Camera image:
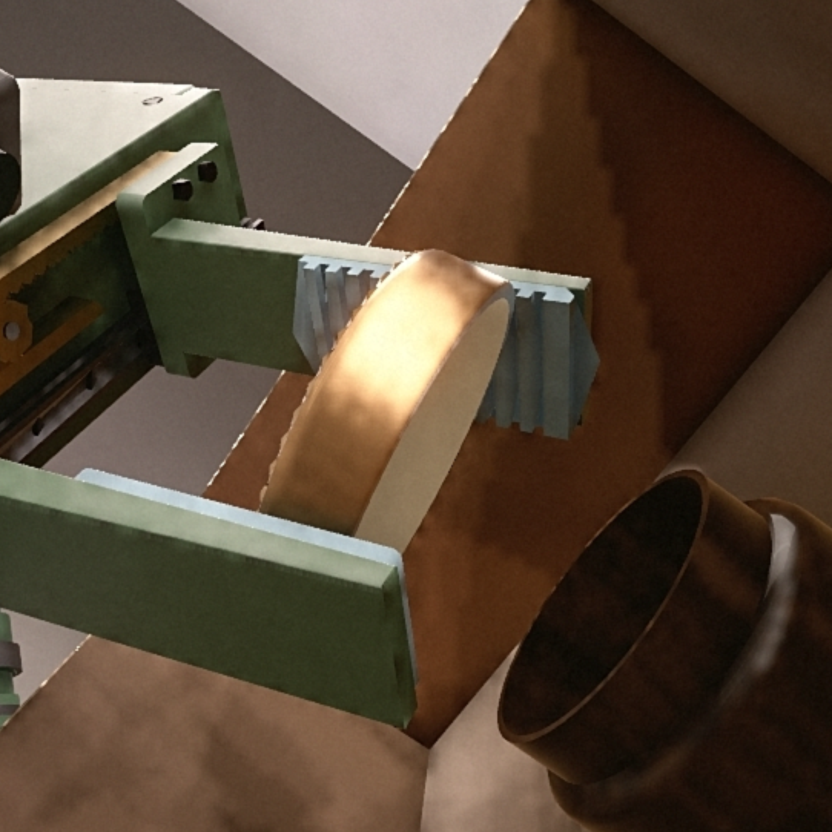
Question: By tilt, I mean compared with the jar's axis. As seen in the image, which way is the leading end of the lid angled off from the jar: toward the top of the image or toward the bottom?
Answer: top
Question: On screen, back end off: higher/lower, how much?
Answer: Lower, 8°
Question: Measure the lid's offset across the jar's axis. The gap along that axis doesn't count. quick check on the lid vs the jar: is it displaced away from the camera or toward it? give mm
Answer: toward the camera, 3.0 mm
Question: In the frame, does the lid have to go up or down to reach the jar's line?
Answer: It has to go down in the frame.
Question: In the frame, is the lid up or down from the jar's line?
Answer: It's up from the line in the frame.
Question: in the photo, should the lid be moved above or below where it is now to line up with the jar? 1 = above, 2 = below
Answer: 2
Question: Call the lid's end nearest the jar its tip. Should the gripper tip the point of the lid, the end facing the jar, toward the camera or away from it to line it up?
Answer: Away from it
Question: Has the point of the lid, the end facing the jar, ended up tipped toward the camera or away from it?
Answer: Toward the camera
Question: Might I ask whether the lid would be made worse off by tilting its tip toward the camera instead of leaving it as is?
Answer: Yes
